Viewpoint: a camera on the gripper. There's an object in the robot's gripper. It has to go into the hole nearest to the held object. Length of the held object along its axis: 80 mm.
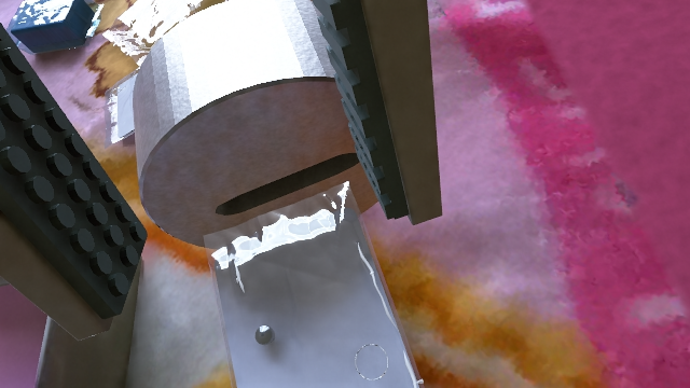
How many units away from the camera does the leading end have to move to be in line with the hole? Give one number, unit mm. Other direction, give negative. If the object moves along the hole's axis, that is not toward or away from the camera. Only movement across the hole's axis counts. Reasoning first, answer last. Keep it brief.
Leading end at (275, 208), hole at (288, 184)
Gap along the axis ≈ 5.4 mm
Pushed straight in, it lands at (270, 190)
Its miss has a component of 0.6 px away from the camera
Scale that way ≈ 2.22 px/mm
Offset = 0.6 / 2.22 = 0.3 mm
So: -0.3

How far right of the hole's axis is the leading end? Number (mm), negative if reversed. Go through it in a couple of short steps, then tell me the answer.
Leading end at (275, 208), hole at (288, 184)
Gap along the axis ≈ 5.4 mm
Pushed straight in, it lands at (270, 190)
Its miss has a component of 18.9 px left
Scale that way ≈ 4.03 px/mm
Offset = 18.9 / 4.03 = 4.7 mm
So: -4.7

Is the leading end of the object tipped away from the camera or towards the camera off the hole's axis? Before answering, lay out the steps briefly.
If it were straight, the object would be seen about 59° from end-on
It's seen about 64° from end-on
Its rear end leans 64 - 59 = 5° away from the camera, so its leading end points towards the camera
So: Towards
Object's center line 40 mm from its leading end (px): (321, 379)
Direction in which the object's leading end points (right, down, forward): [-0.30, -0.86, 0.42]
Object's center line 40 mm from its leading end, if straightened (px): (321, 377)
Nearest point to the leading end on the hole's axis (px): (294, 202)
